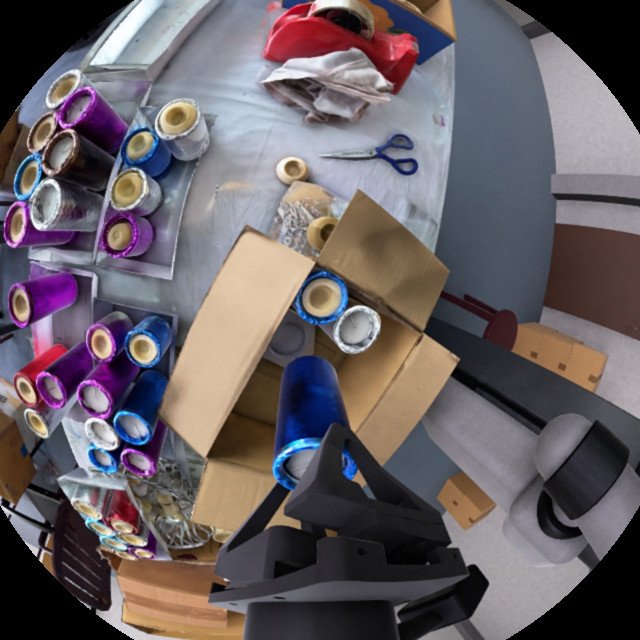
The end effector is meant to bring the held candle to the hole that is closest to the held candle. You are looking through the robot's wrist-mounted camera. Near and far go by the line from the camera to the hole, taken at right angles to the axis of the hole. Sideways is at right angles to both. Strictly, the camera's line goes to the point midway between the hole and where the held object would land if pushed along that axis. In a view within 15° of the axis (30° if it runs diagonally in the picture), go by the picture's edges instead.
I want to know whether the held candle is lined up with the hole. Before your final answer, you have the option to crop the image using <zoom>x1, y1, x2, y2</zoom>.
<zoom>210, 310, 420, 520</zoom>
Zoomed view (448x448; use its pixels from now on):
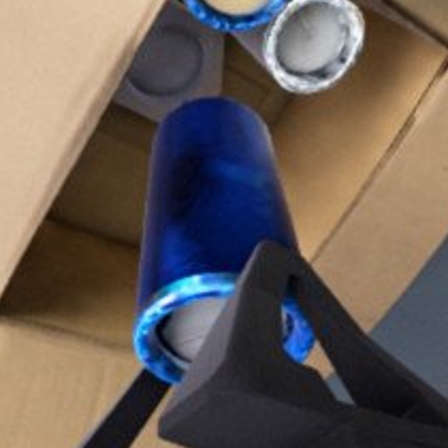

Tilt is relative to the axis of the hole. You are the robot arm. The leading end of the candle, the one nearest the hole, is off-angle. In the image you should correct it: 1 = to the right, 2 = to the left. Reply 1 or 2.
2

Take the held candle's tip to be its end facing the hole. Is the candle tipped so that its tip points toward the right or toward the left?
Its tip points toward the right.

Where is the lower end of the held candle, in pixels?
[211, 147]

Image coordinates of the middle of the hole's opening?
[167, 65]

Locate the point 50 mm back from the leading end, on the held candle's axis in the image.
[216, 219]

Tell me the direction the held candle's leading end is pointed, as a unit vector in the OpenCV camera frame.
[-0.07, -0.32, 0.95]

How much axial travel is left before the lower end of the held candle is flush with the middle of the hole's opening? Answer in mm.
Unclear at this size: about 83 to 117 mm. A closer look would settle it.

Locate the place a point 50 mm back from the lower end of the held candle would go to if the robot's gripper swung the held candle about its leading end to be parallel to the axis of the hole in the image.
[248, 212]

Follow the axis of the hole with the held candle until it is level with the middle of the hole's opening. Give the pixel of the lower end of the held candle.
[166, 62]
